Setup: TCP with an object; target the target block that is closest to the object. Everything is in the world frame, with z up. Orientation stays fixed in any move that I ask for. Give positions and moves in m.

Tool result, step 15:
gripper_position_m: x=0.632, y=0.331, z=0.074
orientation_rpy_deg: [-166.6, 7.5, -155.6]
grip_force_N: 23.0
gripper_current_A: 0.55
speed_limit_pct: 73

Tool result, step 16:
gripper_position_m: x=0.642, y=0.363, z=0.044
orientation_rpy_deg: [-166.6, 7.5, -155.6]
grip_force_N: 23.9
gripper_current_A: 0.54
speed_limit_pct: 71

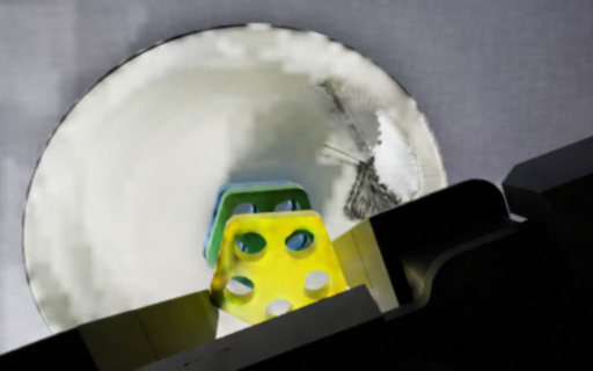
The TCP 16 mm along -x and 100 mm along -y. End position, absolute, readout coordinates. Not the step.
x=0.626, y=0.263, z=0.044
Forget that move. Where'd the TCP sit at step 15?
x=0.632, y=0.331, z=0.074
